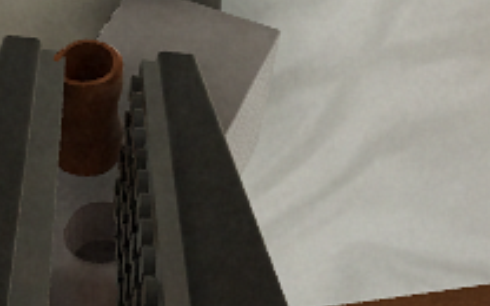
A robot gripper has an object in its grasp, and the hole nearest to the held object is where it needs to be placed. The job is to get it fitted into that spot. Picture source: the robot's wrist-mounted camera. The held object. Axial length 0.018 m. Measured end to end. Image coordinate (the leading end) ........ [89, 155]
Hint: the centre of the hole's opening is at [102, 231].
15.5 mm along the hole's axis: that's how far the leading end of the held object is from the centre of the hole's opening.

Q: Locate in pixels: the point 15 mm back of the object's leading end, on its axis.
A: [87, 76]
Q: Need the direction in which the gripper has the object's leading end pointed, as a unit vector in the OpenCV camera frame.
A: [0.04, 0.65, 0.76]
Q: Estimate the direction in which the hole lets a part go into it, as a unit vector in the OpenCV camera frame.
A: [0.05, 0.64, 0.77]
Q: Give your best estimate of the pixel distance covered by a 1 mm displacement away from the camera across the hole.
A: 6.1
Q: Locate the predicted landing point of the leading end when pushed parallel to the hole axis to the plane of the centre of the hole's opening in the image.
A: [90, 221]
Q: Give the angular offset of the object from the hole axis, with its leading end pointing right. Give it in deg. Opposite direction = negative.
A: 0
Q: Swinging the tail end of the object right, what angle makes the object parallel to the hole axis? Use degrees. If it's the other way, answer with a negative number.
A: 0
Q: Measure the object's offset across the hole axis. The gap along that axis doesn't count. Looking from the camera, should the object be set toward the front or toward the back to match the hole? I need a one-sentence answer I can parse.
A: It should be set toward the front.
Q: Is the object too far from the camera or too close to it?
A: Too far from the camera, by 2 mm.
